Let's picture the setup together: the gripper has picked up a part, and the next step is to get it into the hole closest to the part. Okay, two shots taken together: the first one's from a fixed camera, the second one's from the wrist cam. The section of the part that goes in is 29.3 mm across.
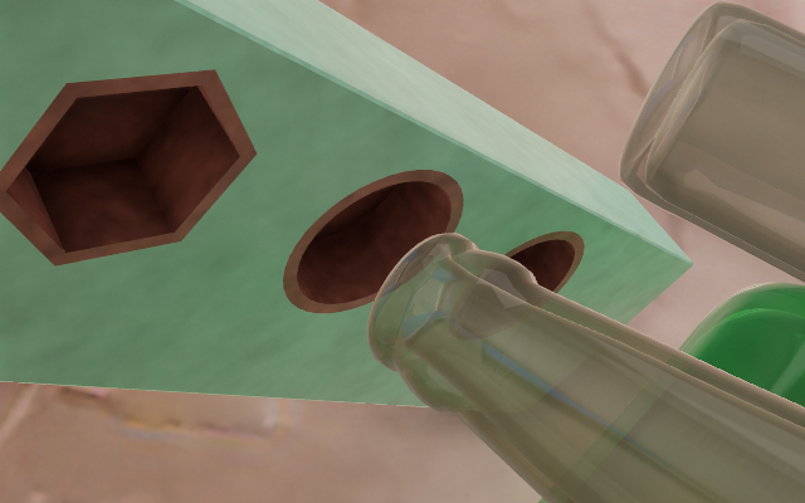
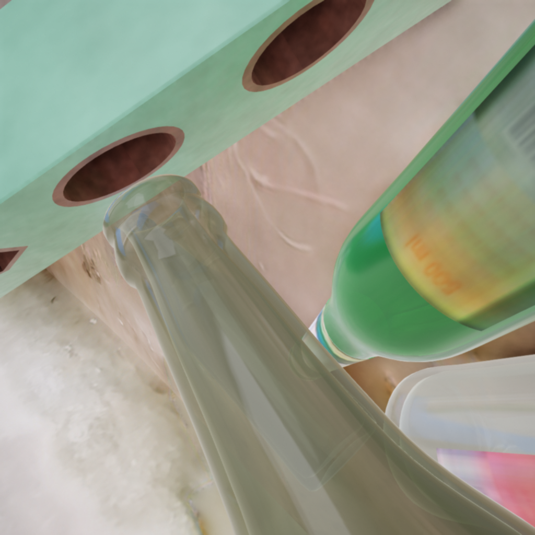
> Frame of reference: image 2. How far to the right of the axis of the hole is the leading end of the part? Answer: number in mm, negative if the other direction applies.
+0.7

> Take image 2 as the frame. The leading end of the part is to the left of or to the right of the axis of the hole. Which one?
Right

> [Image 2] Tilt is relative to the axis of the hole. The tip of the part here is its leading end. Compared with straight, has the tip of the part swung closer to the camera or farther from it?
farther
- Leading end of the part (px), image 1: [413, 293]
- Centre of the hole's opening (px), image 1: [376, 245]
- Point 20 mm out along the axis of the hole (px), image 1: [431, 327]
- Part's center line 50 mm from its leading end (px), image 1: [653, 456]
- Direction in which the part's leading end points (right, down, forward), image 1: [-0.74, -0.48, 0.48]
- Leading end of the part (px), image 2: [149, 206]
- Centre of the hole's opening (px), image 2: [122, 168]
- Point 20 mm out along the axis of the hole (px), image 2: [162, 233]
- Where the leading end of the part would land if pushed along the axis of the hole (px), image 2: [124, 166]
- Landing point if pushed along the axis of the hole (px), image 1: [380, 244]

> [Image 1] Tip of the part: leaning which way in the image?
Left

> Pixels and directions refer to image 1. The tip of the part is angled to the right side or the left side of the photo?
It is angled to the left side.
